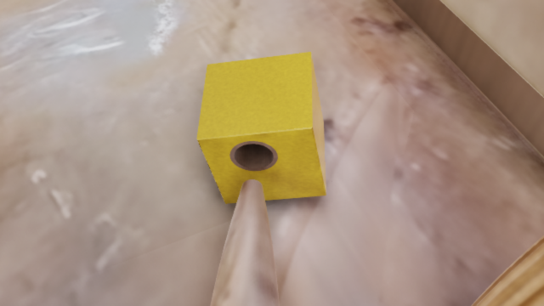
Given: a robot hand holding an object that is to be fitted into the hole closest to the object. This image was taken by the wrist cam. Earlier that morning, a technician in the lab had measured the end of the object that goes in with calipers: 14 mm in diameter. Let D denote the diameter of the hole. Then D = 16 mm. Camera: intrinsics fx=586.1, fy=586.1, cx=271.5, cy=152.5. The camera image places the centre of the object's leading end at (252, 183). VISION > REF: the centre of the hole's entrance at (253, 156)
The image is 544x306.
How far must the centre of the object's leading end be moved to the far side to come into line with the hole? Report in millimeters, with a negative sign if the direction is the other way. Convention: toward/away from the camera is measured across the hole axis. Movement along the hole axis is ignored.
-9.7
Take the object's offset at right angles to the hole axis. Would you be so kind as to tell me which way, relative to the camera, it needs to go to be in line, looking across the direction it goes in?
Toward the camera
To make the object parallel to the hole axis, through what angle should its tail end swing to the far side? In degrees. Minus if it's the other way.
9
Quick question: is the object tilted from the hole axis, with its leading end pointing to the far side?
Yes
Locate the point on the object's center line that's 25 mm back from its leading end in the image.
(249, 230)
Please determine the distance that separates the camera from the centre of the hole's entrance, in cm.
23.8 cm
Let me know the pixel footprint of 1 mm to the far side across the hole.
1.5
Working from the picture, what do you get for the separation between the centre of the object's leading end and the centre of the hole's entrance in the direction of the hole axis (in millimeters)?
6.4
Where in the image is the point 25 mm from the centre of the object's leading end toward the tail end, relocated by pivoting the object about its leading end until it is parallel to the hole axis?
(249, 235)
